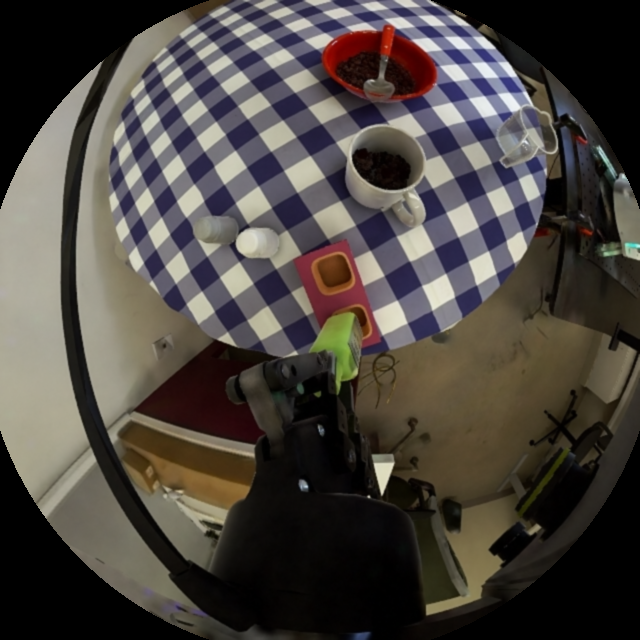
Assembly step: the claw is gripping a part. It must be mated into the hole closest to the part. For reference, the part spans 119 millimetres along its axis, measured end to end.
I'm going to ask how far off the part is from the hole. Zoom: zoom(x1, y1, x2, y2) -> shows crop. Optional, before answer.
zoom(310, 270, 410, 370)
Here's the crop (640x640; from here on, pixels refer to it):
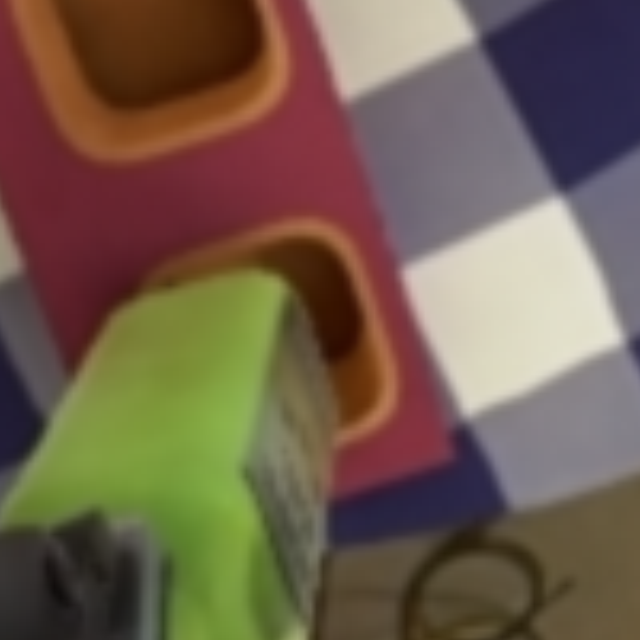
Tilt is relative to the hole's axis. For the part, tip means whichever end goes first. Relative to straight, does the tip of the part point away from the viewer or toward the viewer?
toward
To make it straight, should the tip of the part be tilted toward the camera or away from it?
The tip should be tilted 4° away from the camera.
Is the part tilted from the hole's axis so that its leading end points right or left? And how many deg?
8° right
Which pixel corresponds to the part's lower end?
(222, 377)
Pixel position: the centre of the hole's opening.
(268, 350)
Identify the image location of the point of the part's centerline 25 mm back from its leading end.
(203, 436)
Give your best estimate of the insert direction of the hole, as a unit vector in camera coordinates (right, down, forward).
[0.09, -0.31, 0.95]
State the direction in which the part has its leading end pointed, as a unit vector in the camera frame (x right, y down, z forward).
[0.23, -0.37, 0.90]
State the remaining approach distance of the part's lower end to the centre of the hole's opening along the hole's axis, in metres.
Hard to tell from this far: roughly 0.0000 to 0.0220 m. A closer look would settle it.
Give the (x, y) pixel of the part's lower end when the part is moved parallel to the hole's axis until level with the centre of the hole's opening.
(222, 357)
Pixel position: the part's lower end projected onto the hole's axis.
(270, 369)
